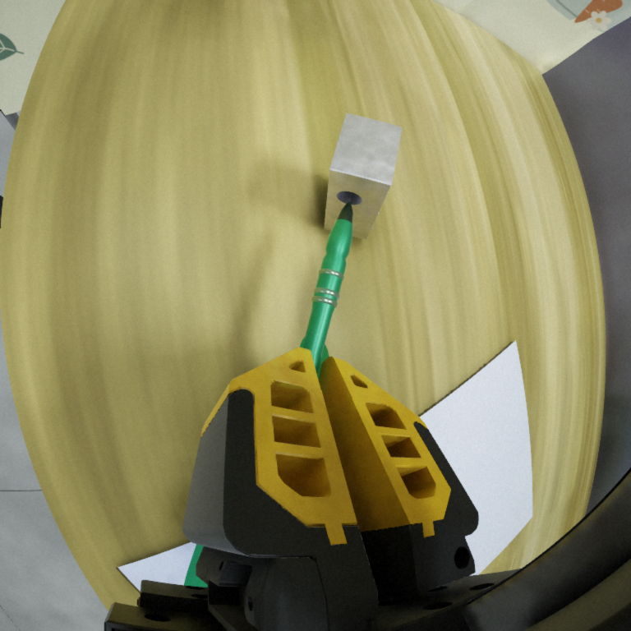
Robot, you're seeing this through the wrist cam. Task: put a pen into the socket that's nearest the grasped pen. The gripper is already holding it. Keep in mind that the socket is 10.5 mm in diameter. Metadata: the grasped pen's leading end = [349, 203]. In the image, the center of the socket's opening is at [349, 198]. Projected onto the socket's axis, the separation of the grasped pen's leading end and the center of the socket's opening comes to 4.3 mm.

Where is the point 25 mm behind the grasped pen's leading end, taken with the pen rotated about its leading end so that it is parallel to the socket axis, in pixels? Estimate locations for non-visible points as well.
[334, 262]
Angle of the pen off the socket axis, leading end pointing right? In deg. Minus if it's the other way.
0
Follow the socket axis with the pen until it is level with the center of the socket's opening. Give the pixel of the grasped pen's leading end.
[351, 194]
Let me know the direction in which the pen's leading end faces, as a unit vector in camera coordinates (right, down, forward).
[0.24, -0.96, 0.14]
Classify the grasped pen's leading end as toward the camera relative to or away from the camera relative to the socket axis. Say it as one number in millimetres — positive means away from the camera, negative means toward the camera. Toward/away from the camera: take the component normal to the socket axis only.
-3.8
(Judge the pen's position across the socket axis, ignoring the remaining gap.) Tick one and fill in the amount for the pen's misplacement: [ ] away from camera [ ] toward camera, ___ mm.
Toward camera, 3.8 mm
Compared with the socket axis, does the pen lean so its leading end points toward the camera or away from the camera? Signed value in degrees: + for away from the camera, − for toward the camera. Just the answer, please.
0
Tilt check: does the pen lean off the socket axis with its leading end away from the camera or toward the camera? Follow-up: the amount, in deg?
0 degrees
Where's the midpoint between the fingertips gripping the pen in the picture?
[311, 359]
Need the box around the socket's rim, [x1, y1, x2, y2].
[336, 191, 362, 204]
